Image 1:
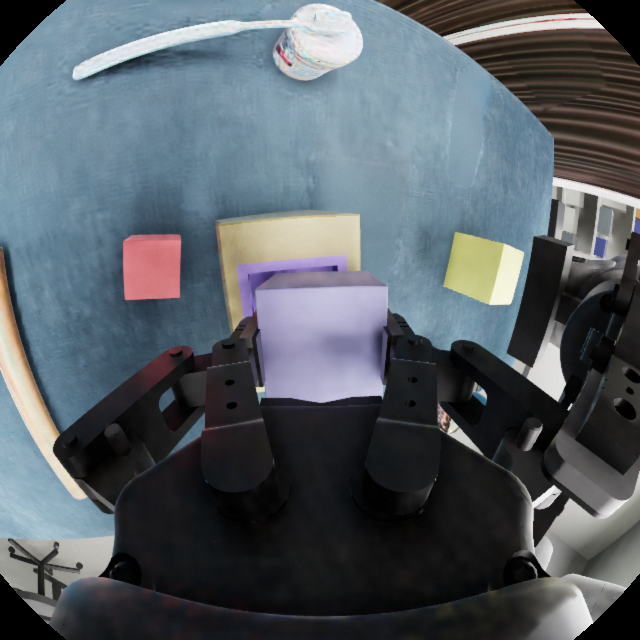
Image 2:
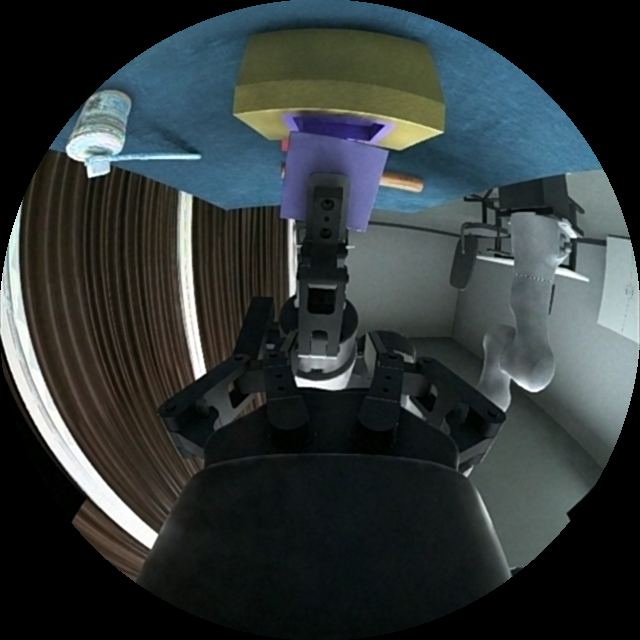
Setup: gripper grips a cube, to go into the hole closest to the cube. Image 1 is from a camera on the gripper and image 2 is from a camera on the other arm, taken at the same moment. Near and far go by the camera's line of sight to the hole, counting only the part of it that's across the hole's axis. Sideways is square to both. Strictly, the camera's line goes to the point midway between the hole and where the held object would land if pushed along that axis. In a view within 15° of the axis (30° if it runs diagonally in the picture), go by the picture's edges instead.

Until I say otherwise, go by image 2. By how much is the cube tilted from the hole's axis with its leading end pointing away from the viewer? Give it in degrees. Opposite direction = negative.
-12
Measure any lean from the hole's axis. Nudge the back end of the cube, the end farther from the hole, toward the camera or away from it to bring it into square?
Toward the camera
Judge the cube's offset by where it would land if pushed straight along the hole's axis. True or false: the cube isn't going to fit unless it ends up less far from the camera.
False
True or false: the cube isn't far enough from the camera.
True
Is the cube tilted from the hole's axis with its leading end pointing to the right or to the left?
Right
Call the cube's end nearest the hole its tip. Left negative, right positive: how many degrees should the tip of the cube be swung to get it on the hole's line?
-7°
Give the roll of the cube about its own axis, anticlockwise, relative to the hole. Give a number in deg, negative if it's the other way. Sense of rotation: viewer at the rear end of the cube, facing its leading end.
-2
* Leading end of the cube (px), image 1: [322, 316]
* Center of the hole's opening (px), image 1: [296, 311]
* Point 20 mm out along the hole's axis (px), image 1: [301, 325]
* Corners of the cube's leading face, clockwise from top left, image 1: [275, 273], [367, 270], [366, 356], [281, 357]
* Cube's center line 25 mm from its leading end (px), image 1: [322, 330]
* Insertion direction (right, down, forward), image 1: [-0.20, -0.38, 0.90]
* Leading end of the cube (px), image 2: [338, 138]
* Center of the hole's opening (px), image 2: [337, 129]
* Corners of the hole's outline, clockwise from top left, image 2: [292, 117], [385, 125], [369, 141], [302, 136]
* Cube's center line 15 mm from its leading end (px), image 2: [333, 161]
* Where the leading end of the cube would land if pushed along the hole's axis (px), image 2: [339, 124]
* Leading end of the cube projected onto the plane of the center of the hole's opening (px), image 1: [319, 310]
